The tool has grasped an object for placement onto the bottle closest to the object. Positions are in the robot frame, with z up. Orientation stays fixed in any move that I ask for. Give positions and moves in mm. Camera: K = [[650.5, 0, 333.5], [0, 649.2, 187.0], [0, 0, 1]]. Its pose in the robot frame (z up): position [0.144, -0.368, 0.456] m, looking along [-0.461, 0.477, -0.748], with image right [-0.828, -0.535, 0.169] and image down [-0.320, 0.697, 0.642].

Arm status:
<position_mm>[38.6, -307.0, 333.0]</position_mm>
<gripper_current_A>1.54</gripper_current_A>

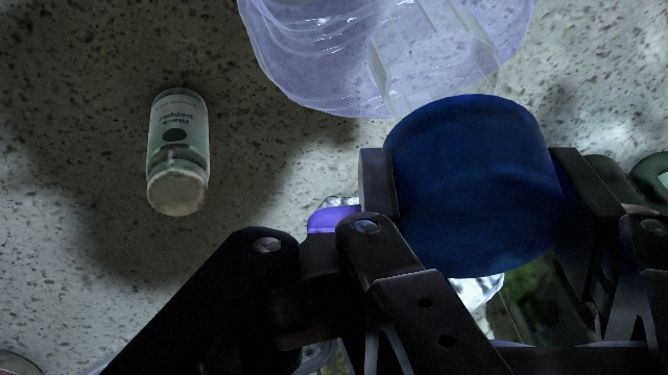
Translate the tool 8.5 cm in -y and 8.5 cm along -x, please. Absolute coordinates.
[-46.4, -392.0, 333.0]

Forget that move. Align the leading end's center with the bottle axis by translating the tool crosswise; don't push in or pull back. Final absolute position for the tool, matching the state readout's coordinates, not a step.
[35.7, -310.8, 333.0]
